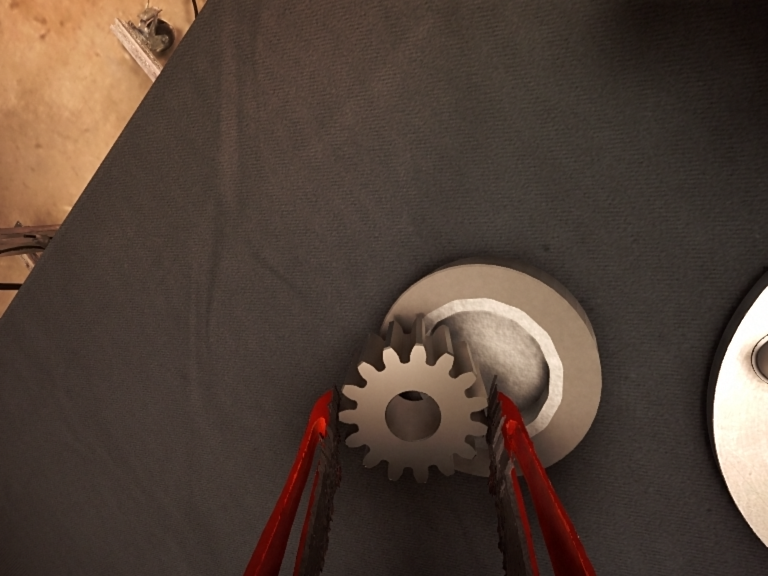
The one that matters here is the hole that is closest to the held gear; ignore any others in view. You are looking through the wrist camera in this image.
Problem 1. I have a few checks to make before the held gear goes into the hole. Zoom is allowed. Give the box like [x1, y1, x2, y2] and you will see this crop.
[200, 160, 600, 560]
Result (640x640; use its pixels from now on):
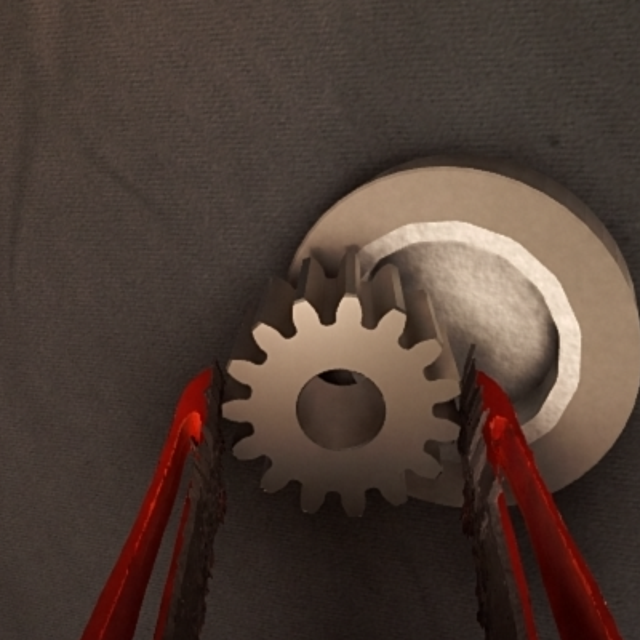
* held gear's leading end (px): (342,351)
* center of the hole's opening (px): (446,344)
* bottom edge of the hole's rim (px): (442,443)
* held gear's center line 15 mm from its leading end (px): (341,383)
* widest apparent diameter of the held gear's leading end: 206 px
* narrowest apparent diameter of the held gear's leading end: 191 px
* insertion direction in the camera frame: [0.35, -0.20, 0.92]
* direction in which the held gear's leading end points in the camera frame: [0.07, -0.22, 0.97]
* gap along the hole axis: 6.8 mm
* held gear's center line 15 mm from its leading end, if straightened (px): (319,380)
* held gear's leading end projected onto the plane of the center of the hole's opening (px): (351,339)
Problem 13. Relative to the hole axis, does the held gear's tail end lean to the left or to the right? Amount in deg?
right, 16 deg
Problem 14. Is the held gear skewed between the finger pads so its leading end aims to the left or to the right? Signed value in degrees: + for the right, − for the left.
1
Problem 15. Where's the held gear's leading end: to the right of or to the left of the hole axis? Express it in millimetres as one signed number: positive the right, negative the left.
-20.1
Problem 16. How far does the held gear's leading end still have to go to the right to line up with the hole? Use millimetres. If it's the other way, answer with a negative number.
20.1
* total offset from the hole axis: 20.2 mm
